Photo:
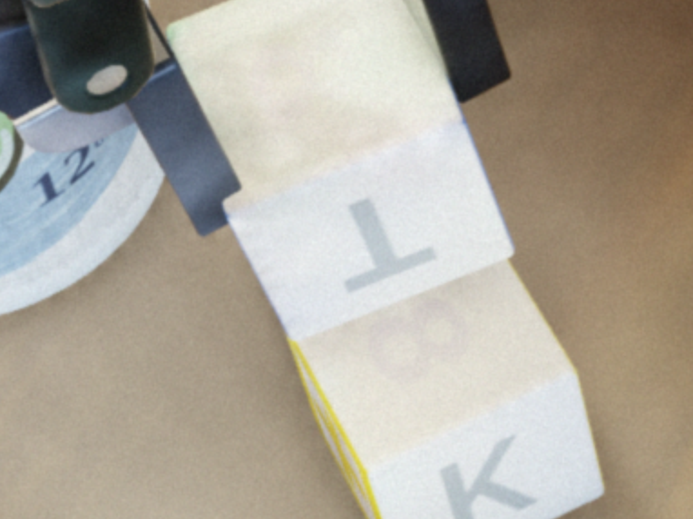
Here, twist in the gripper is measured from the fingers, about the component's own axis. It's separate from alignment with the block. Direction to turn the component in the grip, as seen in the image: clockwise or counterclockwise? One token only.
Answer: counterclockwise

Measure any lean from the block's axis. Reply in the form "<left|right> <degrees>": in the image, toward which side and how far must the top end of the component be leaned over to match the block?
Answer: right 4.3

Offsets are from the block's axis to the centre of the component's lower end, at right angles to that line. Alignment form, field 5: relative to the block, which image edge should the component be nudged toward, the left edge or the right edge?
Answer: Right edge

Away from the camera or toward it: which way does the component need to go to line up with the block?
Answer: toward

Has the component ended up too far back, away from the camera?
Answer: Yes

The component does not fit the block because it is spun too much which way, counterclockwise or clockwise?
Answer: clockwise

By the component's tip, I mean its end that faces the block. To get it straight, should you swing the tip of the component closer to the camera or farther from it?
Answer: closer

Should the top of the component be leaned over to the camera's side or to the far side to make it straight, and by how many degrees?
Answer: To the far side, 5.7 degrees.

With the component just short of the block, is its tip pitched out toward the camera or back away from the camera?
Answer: Back away from the camera
